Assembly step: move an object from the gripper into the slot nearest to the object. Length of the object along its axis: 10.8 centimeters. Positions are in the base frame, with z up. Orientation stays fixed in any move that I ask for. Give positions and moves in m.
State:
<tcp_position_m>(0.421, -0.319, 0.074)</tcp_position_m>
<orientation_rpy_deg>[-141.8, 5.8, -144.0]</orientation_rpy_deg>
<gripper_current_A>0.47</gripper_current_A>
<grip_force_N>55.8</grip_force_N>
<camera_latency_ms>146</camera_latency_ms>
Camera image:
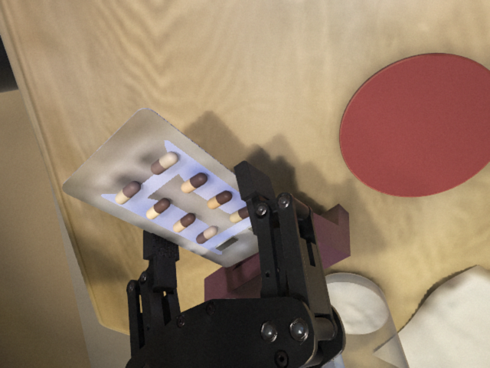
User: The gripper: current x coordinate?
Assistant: 0.421 m
